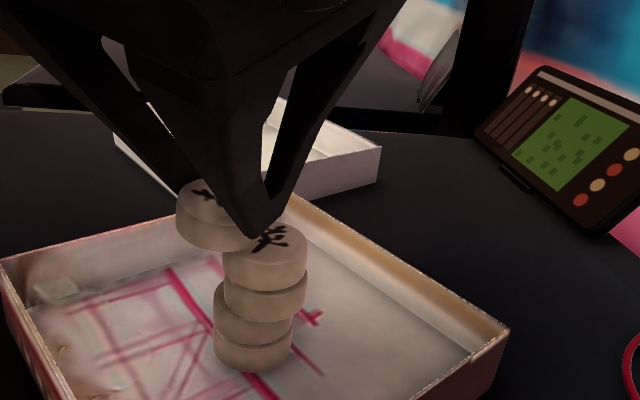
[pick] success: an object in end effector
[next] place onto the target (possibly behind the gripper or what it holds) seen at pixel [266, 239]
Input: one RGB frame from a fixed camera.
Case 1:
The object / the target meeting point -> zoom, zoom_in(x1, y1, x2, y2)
zoom_in(10, 110, 300, 400)
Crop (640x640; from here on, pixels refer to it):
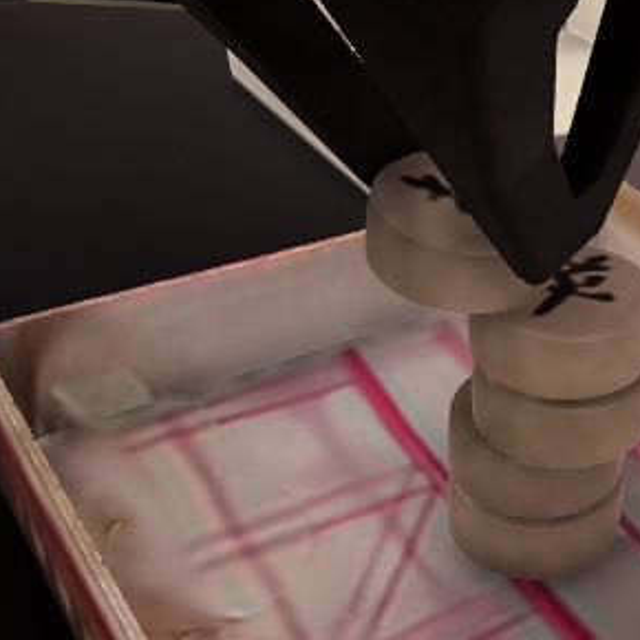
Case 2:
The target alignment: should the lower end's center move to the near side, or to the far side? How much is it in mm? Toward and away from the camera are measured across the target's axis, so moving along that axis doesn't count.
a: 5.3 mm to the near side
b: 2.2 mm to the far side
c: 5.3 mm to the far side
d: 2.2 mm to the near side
d
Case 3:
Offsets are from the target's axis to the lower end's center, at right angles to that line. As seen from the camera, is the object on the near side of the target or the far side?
far
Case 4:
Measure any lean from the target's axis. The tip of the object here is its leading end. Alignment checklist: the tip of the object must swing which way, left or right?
right
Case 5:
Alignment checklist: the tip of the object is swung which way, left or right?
left
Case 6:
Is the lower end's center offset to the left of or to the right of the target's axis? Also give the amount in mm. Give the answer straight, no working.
14.6 mm left
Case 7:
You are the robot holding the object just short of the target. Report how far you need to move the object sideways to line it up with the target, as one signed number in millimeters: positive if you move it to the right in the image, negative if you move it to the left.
+14.6 mm
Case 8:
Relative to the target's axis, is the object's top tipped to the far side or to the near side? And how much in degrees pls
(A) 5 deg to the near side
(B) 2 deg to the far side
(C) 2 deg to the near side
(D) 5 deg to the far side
A
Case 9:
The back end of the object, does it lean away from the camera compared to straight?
No
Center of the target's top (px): [565, 285]
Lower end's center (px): [461, 258]
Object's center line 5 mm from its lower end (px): [466, 229]
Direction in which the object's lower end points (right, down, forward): [-0.21, 0.84, 0.49]
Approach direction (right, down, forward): [-0.11, 0.89, 0.44]
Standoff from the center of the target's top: 2.2 mm
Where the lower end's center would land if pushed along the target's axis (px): [461, 272]
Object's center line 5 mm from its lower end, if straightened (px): [462, 227]
